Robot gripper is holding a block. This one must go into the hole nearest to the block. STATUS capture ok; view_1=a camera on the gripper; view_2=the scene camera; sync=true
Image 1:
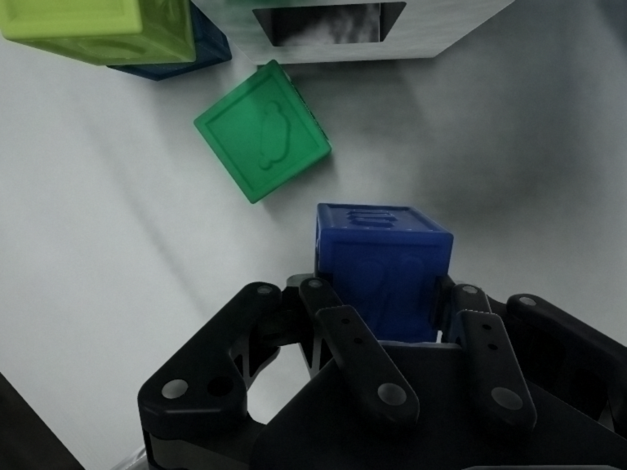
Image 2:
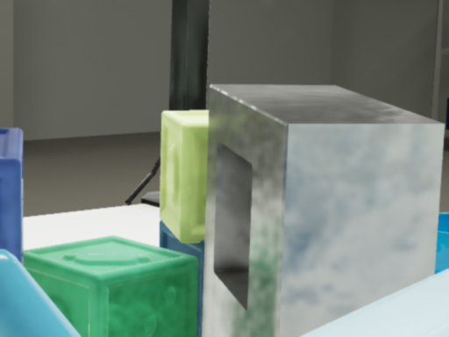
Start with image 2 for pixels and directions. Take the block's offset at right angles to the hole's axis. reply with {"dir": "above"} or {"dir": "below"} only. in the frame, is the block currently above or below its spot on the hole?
{"dir": "above"}
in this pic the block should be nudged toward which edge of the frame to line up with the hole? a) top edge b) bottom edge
b
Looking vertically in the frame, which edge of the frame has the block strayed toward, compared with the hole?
The top edge
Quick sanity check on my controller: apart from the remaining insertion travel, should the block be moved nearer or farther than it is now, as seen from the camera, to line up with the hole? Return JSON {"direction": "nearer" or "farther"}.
{"direction": "farther"}
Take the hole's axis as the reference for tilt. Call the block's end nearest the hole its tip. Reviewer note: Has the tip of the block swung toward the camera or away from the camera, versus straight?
The tip has swung 5° toward the camera.
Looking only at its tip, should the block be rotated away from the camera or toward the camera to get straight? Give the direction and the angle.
Away from the camera, 5°
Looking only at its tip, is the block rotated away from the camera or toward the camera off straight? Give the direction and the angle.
Toward the camera, 5°
